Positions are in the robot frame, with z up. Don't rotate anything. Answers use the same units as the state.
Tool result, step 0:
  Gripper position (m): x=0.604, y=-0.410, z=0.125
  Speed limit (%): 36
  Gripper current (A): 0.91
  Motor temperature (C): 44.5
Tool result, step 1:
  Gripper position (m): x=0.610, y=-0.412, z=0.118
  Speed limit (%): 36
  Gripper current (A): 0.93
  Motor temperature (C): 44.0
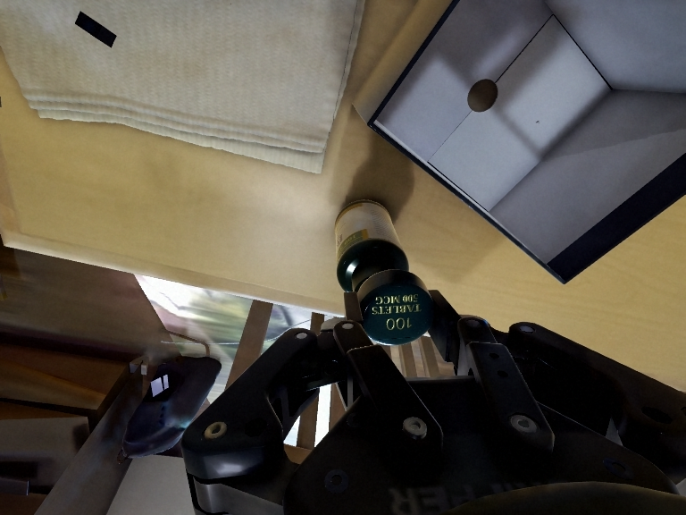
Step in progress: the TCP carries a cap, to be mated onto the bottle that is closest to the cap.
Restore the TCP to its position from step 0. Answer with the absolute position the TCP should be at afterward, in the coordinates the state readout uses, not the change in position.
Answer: x=0.604, y=-0.410, z=0.125
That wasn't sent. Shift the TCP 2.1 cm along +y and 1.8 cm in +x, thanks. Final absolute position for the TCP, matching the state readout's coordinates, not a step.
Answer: x=0.628, y=-0.391, z=0.118
